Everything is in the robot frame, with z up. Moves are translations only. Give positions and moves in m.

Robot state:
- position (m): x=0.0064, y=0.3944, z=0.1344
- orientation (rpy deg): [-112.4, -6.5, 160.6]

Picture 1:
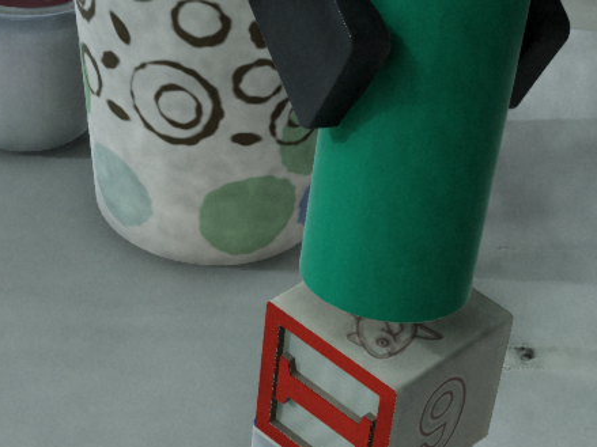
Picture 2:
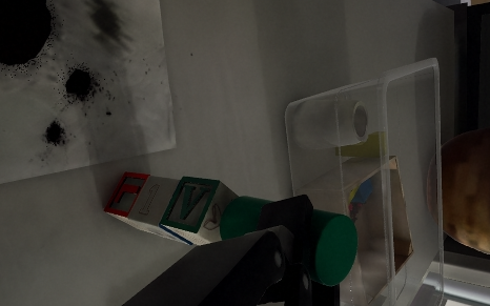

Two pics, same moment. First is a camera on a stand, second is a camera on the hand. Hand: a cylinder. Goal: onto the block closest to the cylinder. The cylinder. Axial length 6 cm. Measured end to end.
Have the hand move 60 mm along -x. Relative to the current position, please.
x=-0.0600, y=0.0000, z=0.0000
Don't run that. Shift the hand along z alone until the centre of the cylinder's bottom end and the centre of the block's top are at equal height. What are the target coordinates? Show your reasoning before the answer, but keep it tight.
Now at x=0.0064, y=0.3944, z=0.1344
Move by x=0.0000, y=0.0000, z=-0.0080
x: 0.0064 + 0.0000 = 0.0064
y: 0.3944 + 0.0000 = 0.3944
z: 0.1344 - 0.0080 = 0.1264
So: x=0.0064, y=0.3944, z=0.1264
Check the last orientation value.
[-112.4, -6.5, 160.6]
